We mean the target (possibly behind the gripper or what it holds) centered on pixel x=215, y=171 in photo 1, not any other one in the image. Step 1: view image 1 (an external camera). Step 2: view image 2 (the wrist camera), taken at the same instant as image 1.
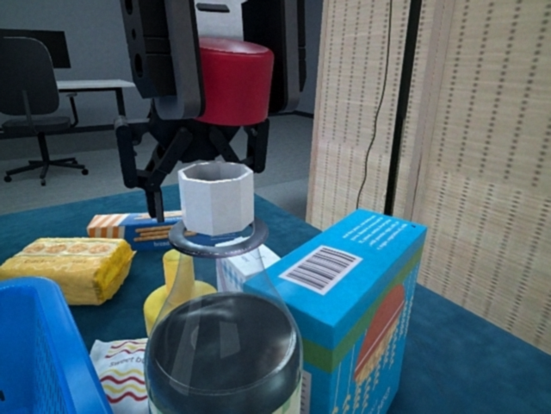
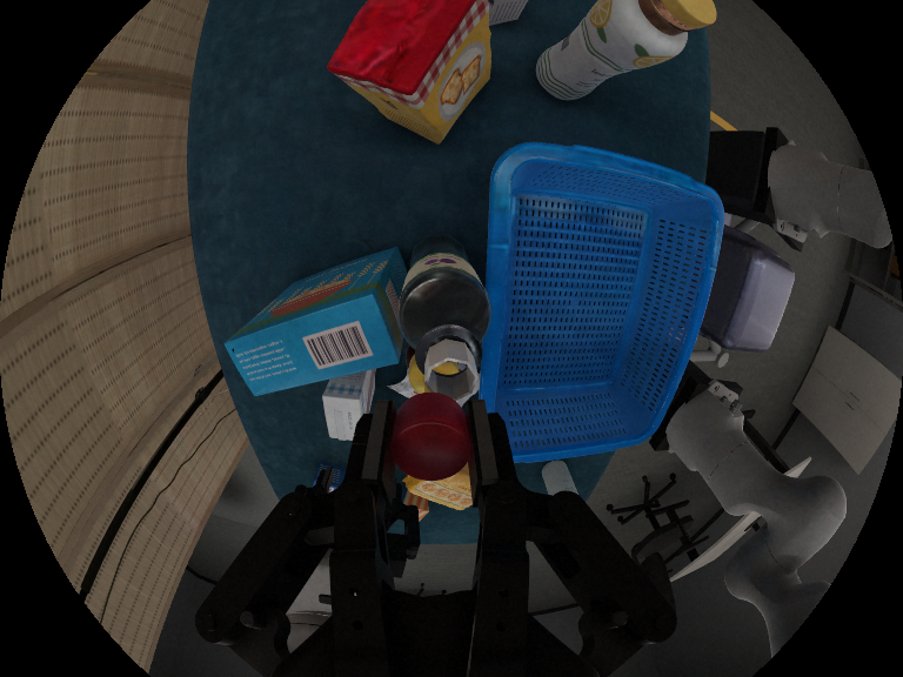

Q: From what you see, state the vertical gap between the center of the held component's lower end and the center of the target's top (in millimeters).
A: 17 mm
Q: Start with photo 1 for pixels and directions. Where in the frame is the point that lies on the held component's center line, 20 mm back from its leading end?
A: (227, 47)
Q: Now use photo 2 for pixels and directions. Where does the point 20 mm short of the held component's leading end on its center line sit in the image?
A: (430, 452)
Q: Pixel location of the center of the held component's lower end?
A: (430, 423)
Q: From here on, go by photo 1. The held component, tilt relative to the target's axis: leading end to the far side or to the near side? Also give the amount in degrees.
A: far side, 10°
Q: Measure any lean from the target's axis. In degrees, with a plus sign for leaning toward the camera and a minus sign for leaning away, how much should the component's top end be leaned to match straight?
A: -10°
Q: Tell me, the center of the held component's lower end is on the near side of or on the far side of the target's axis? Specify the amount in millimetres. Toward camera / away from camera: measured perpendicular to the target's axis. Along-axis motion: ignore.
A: far side, 13 mm
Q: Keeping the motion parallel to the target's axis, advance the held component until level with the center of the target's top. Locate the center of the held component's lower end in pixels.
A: (226, 160)
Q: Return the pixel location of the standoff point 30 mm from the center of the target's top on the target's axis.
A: (210, 72)
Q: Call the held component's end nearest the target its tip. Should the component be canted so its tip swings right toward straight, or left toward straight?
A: Right
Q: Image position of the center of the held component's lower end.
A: (224, 110)
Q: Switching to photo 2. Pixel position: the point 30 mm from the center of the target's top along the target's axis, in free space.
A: (456, 427)
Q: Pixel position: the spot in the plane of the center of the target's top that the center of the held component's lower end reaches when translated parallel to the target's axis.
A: (430, 397)
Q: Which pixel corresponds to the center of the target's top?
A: (451, 380)
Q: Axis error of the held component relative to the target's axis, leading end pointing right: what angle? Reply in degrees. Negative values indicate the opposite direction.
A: 0
